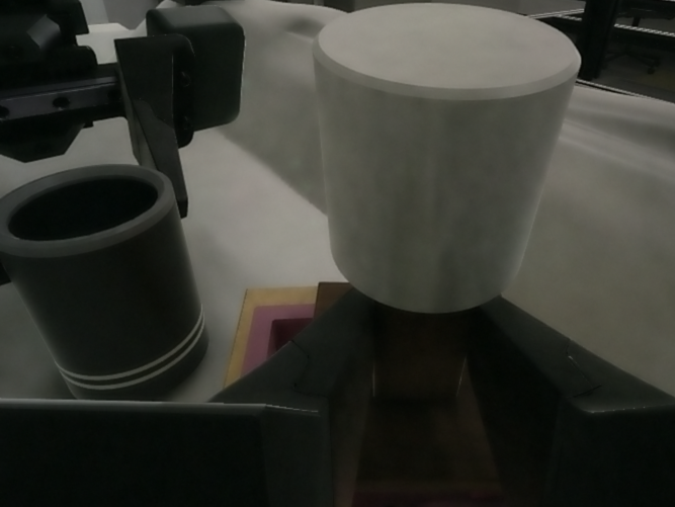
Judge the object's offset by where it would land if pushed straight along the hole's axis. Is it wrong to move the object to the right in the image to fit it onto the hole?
Yes
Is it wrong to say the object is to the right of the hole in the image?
No
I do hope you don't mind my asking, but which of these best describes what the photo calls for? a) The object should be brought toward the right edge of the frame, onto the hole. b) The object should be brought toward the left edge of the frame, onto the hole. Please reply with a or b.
b
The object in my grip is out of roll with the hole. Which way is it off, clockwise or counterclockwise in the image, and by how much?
Clockwise, by 5.7°.
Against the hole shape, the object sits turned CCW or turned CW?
CW
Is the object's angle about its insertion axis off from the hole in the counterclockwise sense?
No.
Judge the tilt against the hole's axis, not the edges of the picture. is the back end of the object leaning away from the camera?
no
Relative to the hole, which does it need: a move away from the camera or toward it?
toward
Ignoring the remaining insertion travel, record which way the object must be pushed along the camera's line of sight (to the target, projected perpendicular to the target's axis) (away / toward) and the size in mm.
Toward, 2.0 mm
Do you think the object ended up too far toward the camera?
No
